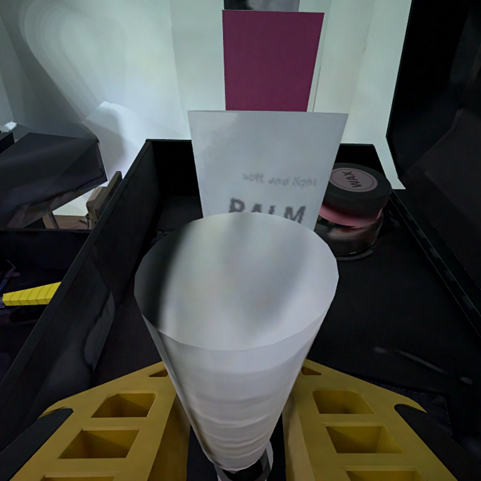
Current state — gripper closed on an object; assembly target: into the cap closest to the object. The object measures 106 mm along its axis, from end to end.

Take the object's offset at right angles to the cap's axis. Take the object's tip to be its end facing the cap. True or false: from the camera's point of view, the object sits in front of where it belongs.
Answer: False
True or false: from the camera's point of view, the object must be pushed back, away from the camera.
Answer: False
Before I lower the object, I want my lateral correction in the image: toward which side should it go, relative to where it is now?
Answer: The right.
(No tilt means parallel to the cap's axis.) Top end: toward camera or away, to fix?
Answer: away
